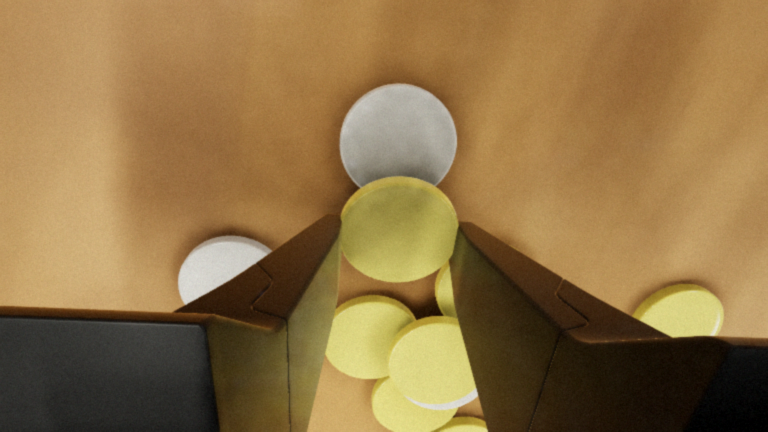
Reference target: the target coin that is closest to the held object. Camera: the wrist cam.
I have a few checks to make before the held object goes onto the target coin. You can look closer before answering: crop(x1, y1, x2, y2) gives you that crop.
crop(170, 20, 570, 420)
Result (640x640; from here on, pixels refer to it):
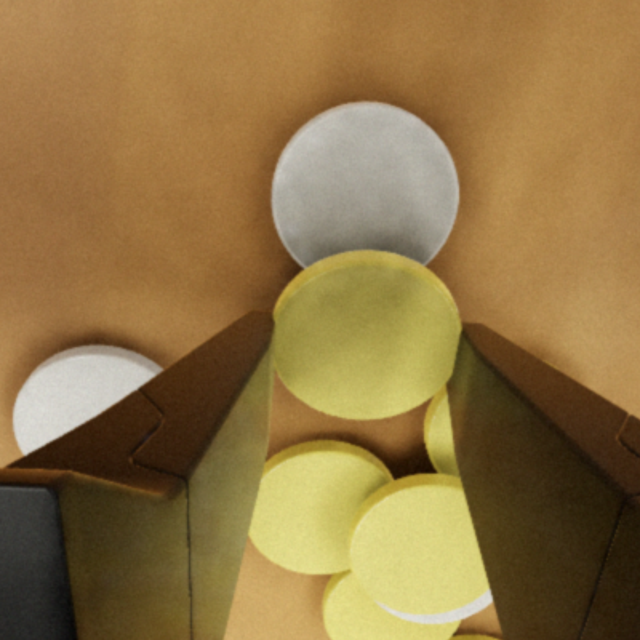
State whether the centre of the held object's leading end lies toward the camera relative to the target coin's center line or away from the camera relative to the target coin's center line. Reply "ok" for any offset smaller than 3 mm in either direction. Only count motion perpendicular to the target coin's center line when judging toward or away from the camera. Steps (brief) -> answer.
Leading end at (364, 332), target coin at (366, 202)
Gap along the axis ≈ 7.4 mm
Pushed straight on, it lands at (359, 313)
Its miss has a component of 103.5 px away from the camera
Scale that way ≈ 6.05 px/mm
Offset = 103.5 / 6.05 = 17.1 mm
Final answer: away
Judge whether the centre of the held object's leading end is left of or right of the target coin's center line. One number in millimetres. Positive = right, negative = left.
-6.1
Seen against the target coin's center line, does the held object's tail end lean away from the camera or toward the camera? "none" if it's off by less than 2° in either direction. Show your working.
If it were straight, the held object would be seen about 26° from end-on
It's seen about 34° from end-on
Its tail end leans 34 - 26 = 8° away from the camera, so its leading end points toward the camera
Final answer: away
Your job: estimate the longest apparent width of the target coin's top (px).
190 px
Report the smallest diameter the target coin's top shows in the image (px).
182 px
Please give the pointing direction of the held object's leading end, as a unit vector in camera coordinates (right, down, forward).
[-0.01, -0.53, 0.85]
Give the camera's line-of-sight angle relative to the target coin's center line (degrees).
16°
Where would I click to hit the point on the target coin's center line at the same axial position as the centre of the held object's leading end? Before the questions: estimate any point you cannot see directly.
(372, 216)
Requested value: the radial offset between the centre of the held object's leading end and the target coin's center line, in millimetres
18.1 mm
